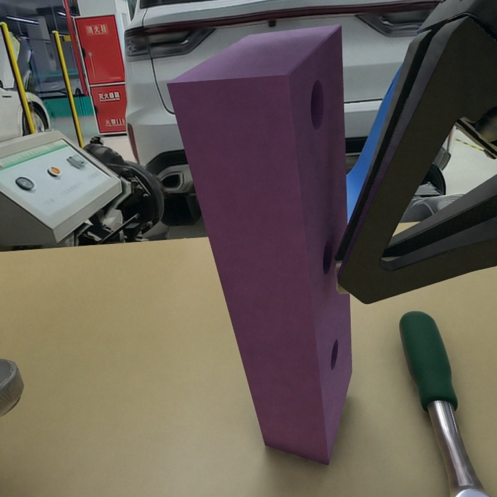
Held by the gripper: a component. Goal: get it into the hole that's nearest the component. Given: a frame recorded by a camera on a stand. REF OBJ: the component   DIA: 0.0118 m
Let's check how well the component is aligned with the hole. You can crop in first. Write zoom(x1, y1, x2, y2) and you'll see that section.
zoom(250, 210, 390, 350)
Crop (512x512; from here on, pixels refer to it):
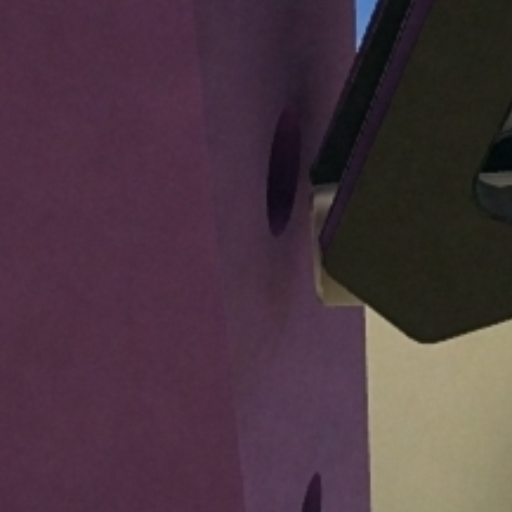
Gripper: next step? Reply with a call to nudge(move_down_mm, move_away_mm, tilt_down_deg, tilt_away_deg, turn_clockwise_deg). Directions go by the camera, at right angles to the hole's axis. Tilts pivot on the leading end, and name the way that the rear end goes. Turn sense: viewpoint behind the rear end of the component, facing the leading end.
nudge(-7.0, -3.2, 11, -9, 0)
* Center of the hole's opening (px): (284, 169)
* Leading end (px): (314, 245)
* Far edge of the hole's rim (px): (299, 172)
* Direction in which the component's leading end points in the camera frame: [-0.97, 0.08, 0.24]
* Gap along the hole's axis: 3.1 mm
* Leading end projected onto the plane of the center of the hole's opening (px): (283, 241)
